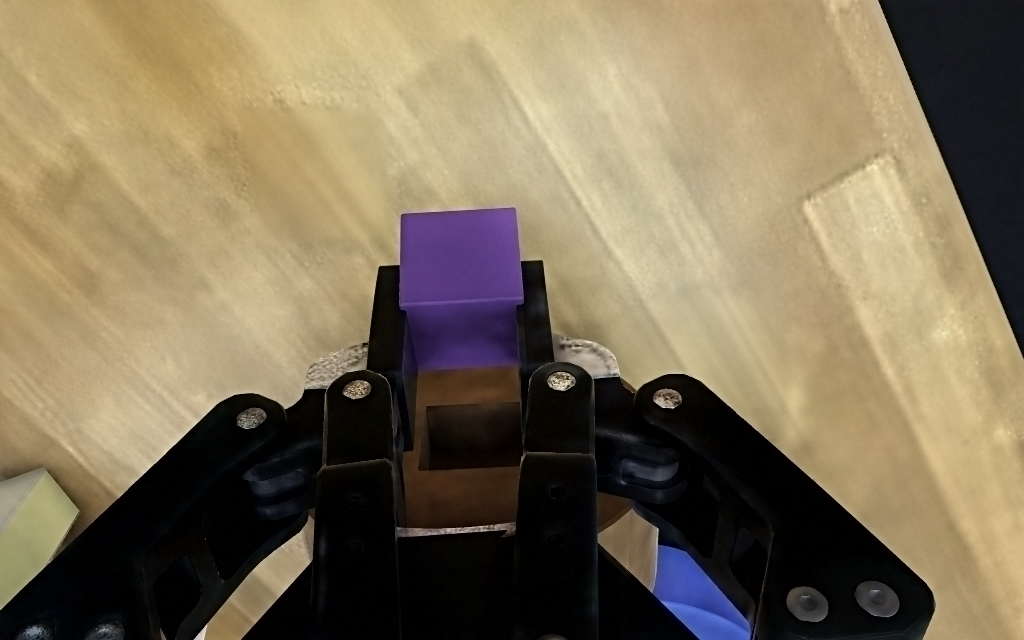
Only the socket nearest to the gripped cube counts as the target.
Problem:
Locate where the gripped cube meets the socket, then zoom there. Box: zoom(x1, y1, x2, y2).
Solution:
zoom(220, 130, 670, 580)
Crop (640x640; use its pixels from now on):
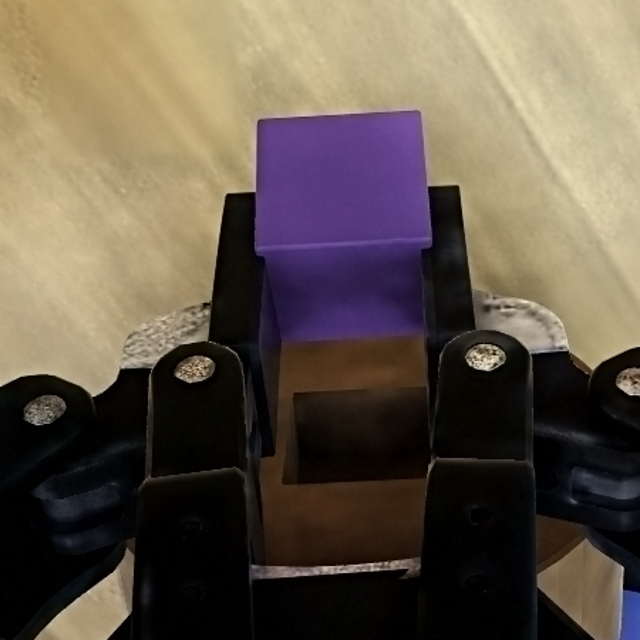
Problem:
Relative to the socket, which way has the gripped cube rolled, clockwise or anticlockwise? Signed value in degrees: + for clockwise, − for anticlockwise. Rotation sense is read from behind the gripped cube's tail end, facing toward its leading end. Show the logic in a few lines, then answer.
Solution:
Across its leading end, its midline runs from (273,279) to (427,270)
Matched to the socket, that would run from (273,277) to (428,272)
So it's rolled about 2° anticlockwise
=> -2
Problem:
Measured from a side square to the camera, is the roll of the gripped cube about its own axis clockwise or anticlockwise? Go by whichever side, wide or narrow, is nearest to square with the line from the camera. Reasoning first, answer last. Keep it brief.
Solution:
Across its leading end, its midline runs from (273,279) to (427,270)
Square to the camera, that would run from (273,282) to (427,267)
So it's rolled about 3° clockwise
=> clockwise
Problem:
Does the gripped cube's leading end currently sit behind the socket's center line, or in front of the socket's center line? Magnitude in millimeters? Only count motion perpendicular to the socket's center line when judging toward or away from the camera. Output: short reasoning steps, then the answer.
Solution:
Leading end at (350,275), socket at (364,432)
Gap along the axis ≈ 32.1 mm
Pushed straight in, it lands at (363,433)
Its miss has a component of 0.6 px toward the viewer
Scale that way ≈ 3.33 px/mm
Offset = 0.6 / 3.33 = 0.2 mm
=> 0.2 mm in front
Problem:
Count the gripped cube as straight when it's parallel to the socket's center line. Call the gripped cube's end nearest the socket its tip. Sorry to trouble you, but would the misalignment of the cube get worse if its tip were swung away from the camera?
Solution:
Yes
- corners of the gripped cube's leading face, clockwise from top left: (273,218), (422,210), (433,335), (273,345)
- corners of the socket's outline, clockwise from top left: (292,392), (439,385), (444,477), (281,485)
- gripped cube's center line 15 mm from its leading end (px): (345,219)
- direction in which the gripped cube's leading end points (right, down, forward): [0.02, 0.58, 0.81]
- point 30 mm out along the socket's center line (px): (352,285)
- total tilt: 26°
